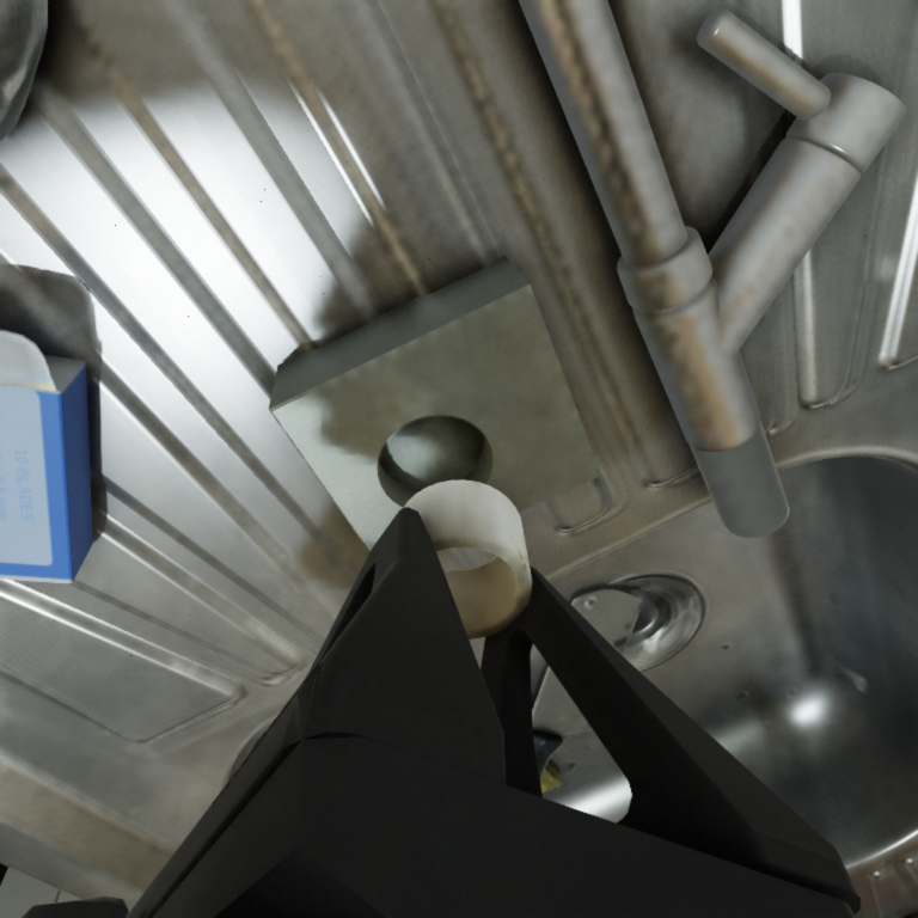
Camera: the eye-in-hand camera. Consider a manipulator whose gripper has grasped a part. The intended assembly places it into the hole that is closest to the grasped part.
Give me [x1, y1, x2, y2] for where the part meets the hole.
[310, 350, 630, 670]
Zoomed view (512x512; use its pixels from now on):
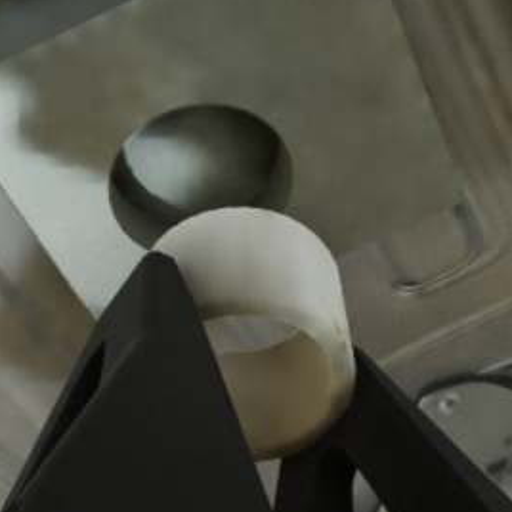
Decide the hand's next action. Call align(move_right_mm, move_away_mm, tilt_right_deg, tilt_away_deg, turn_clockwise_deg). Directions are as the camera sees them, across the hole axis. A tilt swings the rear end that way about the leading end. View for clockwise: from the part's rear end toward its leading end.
align(-1.8, -0.5, 7, 1, 0)
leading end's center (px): [238, 287]
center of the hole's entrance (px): [201, 186]
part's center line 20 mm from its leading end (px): [242, 386]
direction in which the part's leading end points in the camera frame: [-0.03, -0.54, 0.84]
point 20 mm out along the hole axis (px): [218, 256]
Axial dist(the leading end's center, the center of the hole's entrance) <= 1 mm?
no
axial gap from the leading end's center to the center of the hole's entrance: 0.0278 m
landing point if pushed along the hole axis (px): [212, 186]
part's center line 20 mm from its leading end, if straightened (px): [262, 383]
